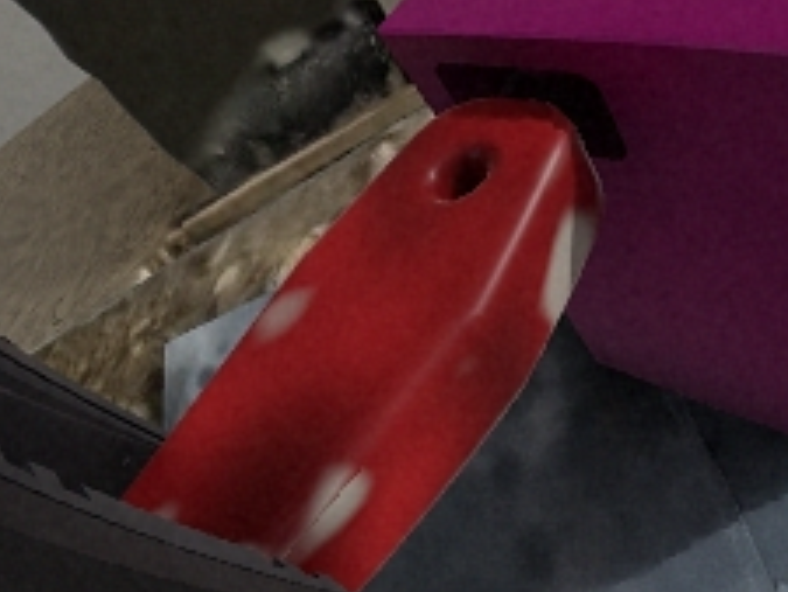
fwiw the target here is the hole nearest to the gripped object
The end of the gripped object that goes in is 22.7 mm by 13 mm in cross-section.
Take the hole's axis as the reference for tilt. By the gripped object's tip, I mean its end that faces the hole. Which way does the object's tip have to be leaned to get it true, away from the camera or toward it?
Toward
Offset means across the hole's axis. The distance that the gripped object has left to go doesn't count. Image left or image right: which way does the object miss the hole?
Image right
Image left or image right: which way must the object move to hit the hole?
Image left
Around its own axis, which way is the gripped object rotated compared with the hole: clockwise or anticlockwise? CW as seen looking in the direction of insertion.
anticlockwise
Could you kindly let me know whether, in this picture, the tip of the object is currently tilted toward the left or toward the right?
The tip is tilted toward the right.
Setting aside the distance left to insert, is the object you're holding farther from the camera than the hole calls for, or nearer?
Nearer
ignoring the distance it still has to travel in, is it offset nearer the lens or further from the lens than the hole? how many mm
nearer the lens, 1.3 mm
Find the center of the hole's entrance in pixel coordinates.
[527, 109]
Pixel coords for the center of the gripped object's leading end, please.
[537, 130]
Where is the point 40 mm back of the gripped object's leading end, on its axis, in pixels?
[319, 432]
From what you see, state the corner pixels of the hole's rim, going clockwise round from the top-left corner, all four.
[427, 61], [593, 74], [632, 163], [476, 136]
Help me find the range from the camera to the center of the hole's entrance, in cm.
8.2 cm
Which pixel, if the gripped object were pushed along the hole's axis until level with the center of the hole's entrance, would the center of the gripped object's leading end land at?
[546, 116]
